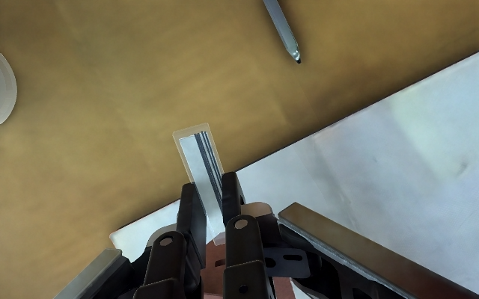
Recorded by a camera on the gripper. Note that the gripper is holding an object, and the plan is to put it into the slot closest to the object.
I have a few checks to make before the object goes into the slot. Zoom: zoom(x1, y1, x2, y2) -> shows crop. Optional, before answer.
zoom(160, 109, 350, 299)
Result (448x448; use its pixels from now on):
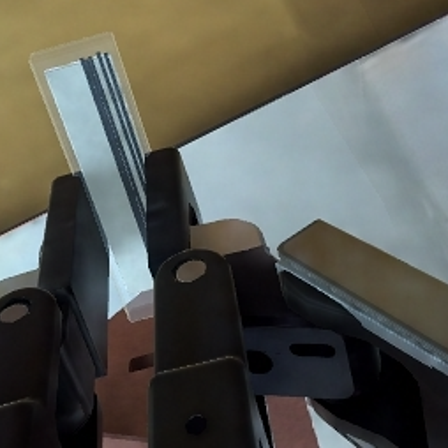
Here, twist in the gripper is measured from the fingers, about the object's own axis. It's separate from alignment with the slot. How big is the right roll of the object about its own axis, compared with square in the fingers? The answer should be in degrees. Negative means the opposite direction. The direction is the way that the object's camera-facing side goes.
1.8
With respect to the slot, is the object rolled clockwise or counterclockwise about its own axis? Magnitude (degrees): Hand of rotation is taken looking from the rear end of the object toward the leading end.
Counterclockwise, 1.4°
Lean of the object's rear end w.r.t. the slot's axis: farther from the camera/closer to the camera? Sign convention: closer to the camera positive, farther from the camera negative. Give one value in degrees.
16.1
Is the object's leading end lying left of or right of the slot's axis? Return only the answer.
Right
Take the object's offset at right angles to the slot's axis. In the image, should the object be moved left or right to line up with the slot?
Left
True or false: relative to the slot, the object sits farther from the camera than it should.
True
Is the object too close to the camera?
No.
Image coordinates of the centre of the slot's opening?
x=169, y=354
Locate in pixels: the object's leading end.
x=164, y=308
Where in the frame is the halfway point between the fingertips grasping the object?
x=127, y=201
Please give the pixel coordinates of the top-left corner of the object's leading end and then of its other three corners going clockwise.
x=129, y=312, x=197, y=293, x=199, y=305, x=129, y=324
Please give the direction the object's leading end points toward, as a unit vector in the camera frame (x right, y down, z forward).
[0.25, 0.87, 0.43]
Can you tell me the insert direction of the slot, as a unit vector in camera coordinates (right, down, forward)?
[0.29, 0.94, 0.16]
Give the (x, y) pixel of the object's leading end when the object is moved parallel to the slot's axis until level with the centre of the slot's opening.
x=172, y=335
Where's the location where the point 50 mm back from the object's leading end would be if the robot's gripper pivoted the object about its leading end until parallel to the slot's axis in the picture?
x=96, y=101
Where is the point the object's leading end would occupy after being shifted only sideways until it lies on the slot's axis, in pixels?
x=160, y=327
